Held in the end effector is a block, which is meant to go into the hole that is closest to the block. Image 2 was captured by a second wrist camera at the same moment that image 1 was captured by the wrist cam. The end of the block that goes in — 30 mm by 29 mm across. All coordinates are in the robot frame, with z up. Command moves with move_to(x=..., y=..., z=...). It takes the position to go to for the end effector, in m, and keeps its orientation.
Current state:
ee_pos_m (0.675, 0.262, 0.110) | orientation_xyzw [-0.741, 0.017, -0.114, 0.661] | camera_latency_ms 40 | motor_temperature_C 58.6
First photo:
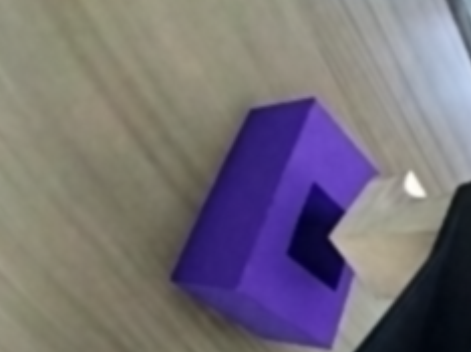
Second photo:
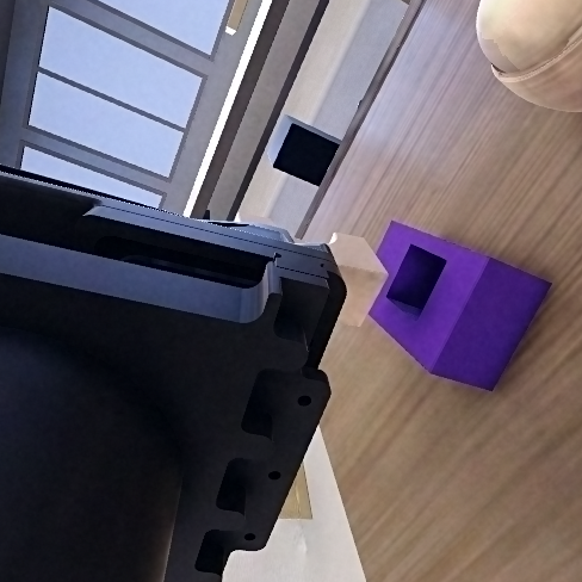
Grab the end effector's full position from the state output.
(0.675, 0.262, 0.110)
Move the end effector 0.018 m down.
move_to(x=0.675, y=0.262, z=0.092)
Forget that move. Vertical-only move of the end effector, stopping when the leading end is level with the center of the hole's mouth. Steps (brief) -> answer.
Now at (0.675, 0.262, 0.110)
Move by (0.000, 0.000, -0.027)
x: 0.675 + 0.000 = 0.675
y: 0.262 + 0.000 = 0.262
z: 0.110 - 0.027 = 0.083
So: move_to(x=0.675, y=0.262, z=0.083)
